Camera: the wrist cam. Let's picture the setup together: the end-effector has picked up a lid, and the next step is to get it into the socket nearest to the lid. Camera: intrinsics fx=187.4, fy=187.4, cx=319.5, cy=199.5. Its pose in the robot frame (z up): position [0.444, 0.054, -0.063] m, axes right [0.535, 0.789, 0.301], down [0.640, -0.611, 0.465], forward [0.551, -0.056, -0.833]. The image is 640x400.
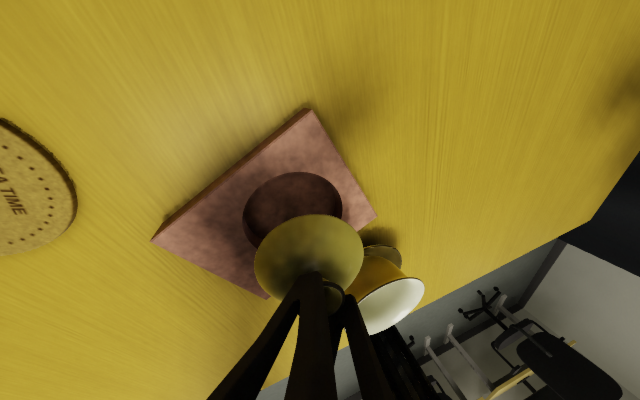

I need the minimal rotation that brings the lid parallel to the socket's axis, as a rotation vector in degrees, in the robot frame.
[-1, 9, 0]
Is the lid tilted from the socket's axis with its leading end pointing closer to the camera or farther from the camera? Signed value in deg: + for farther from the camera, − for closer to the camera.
8
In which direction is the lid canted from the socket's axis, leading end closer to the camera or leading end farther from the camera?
Farther
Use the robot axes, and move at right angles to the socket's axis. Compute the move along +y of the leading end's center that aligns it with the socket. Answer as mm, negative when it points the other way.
6.1
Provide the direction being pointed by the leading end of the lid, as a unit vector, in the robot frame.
[0.16, 0.03, -0.99]
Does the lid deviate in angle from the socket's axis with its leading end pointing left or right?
Right
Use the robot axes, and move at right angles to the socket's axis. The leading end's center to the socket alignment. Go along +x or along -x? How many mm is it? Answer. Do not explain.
15.3 mm -x
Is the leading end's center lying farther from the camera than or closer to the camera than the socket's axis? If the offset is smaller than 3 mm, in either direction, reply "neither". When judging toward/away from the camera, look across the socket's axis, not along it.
Farther
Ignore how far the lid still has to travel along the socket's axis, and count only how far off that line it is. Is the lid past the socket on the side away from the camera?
Yes
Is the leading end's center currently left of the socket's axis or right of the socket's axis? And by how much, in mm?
0.0 mm
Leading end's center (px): (311, 262)
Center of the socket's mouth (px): (296, 219)
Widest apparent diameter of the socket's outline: 102 px
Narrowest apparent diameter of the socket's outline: 83 px
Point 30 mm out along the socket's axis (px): (305, 244)
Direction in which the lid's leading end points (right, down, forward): [-0.19, -0.37, 0.91]
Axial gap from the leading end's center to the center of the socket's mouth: 31.6 mm
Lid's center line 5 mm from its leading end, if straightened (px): (313, 267)
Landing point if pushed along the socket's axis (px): (301, 234)
